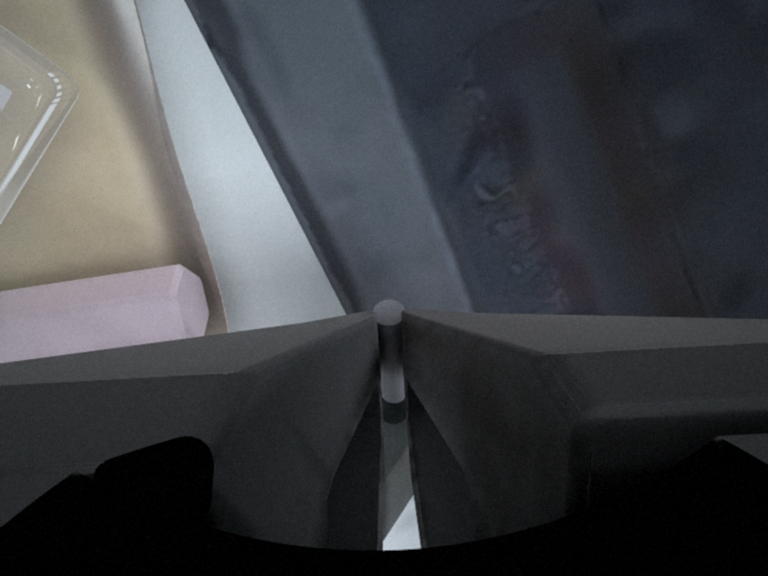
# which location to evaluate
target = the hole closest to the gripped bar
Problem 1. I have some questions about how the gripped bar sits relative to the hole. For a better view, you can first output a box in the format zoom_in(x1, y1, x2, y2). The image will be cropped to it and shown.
zoom_in(310, 320, 500, 510)
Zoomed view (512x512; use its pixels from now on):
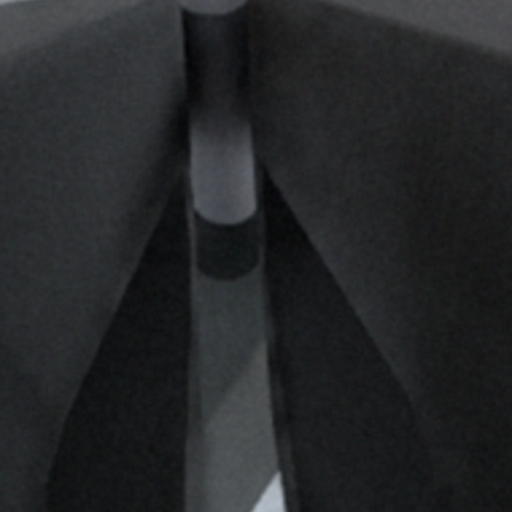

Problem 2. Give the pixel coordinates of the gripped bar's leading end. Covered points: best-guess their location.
(226, 192)

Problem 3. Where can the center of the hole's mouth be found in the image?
(226, 243)

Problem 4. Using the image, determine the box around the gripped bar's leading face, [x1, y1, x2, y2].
[190, 160, 262, 225]

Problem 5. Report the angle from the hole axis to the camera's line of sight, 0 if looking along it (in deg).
25°

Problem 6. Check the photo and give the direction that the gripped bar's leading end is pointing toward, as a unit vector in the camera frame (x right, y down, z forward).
[0.05, 0.61, 0.79]

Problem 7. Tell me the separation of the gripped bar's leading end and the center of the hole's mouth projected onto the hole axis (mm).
4.8 mm

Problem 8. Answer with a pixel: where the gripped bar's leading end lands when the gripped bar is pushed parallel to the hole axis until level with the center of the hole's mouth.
(229, 221)

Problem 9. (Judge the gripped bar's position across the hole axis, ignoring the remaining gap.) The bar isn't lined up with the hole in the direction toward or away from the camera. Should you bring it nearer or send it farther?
Nearer

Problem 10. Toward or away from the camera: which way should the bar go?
Toward the camera
